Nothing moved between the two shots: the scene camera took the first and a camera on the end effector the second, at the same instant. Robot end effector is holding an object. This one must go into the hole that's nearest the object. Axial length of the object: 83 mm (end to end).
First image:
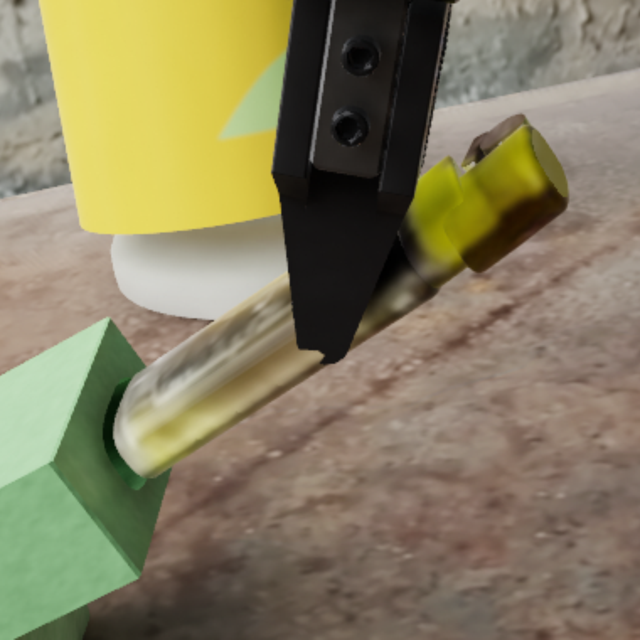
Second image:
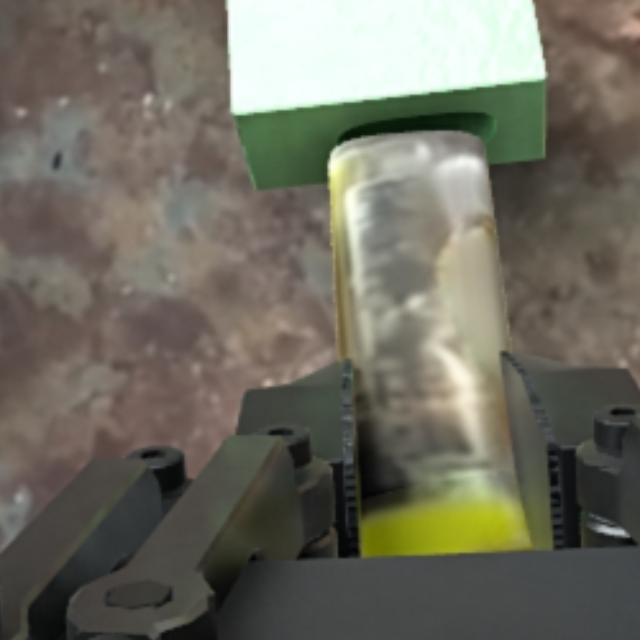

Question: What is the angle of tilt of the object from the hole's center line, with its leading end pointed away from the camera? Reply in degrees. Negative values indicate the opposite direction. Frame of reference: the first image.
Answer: 3

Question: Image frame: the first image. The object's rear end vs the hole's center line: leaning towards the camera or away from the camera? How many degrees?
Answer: towards, 3°

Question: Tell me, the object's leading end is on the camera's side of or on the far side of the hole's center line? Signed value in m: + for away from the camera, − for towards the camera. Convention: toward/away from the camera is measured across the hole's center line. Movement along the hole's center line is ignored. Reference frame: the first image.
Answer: -0.0021

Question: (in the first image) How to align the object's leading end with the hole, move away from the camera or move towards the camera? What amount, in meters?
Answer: away, 0.0021 m

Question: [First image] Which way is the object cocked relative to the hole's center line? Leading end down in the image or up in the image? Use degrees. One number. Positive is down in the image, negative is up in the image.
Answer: 6

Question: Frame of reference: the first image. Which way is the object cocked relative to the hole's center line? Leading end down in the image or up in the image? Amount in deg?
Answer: down, 6°
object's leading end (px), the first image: (139, 428)
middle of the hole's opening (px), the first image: (131, 431)
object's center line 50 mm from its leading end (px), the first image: (376, 266)
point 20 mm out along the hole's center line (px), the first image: (230, 380)
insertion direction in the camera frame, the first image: [-0.84, 0.44, 0.32]
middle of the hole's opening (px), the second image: (416, 137)
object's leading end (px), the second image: (404, 151)
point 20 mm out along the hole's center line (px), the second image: (430, 251)
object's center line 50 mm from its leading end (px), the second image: (436, 445)
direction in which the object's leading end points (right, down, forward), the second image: [-0.03, -0.72, 0.69]
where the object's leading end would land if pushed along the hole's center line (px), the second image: (403, 137)
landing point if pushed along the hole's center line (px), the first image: (127, 435)
